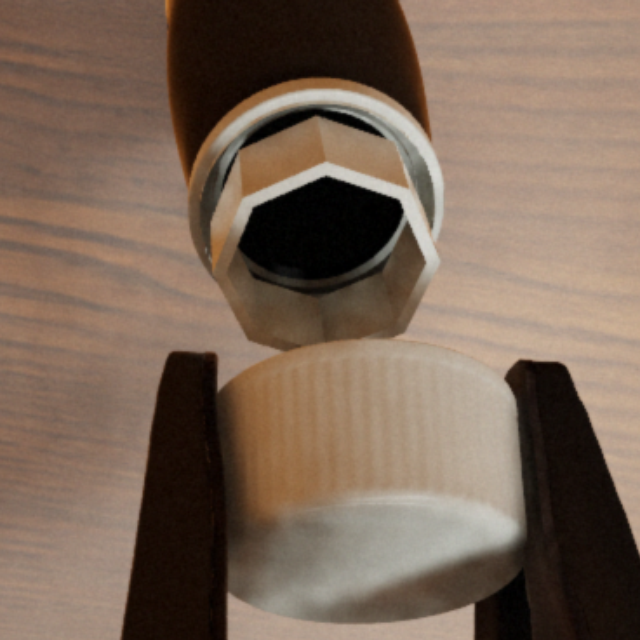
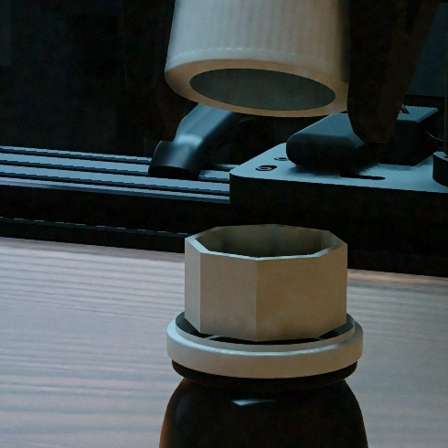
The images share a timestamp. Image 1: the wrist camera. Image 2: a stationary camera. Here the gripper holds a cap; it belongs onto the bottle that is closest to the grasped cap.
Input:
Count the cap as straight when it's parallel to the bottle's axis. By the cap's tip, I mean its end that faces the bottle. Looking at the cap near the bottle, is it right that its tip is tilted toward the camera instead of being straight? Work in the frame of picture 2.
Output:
Yes
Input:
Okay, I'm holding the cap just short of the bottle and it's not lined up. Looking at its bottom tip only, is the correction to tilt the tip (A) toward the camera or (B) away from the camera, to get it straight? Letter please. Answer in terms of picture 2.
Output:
B
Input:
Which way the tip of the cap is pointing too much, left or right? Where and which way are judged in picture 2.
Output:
It points too much to the left.
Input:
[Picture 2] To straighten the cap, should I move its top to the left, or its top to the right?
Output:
Top to the left
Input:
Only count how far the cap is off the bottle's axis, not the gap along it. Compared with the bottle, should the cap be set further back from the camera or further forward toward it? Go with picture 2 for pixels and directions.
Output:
Further forward
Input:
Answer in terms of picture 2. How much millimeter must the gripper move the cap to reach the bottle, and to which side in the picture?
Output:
0.7 mm to the right
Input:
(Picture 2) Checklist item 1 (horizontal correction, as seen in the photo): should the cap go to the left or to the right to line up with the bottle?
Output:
Right
